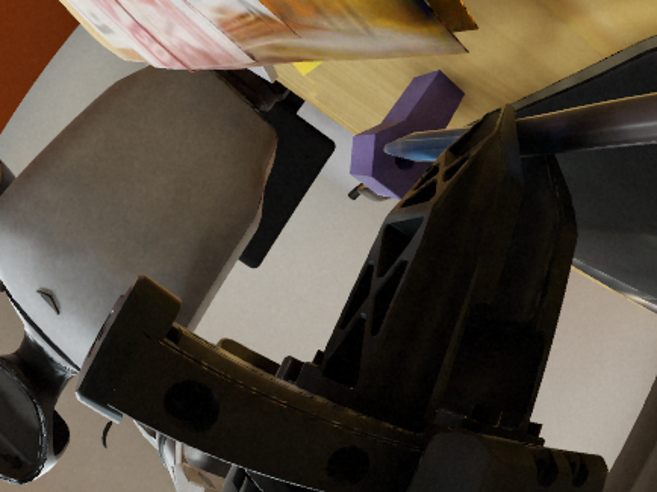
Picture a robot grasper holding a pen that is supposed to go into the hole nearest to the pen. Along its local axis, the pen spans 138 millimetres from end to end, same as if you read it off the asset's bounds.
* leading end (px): (388, 148)
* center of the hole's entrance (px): (405, 158)
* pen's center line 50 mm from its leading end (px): (469, 140)
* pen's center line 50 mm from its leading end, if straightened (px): (465, 146)
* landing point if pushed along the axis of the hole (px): (386, 148)
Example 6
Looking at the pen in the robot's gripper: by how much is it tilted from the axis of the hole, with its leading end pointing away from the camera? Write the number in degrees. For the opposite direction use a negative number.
-2
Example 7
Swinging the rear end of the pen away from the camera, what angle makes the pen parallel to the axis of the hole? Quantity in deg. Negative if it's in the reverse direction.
-2
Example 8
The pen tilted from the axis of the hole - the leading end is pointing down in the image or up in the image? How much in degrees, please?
down, 2 deg
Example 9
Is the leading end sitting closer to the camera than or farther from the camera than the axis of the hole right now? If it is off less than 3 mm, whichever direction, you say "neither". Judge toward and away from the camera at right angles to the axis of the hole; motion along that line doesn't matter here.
closer
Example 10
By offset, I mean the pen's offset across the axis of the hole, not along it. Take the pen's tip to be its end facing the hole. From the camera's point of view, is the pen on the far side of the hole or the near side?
The near side
